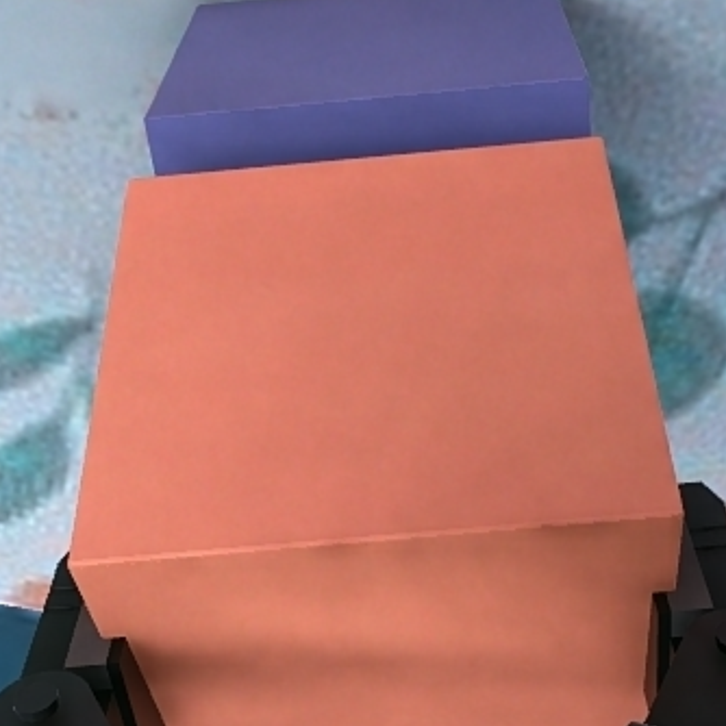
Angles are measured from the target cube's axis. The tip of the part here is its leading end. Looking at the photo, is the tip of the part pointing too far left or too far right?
It's pointing too far left.
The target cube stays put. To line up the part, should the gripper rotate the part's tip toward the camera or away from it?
Rotate the tip 16° away from the camera.
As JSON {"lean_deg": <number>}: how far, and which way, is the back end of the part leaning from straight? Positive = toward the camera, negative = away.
{"lean_deg": -16}
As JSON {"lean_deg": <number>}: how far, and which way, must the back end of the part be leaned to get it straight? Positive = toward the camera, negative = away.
{"lean_deg": 16}
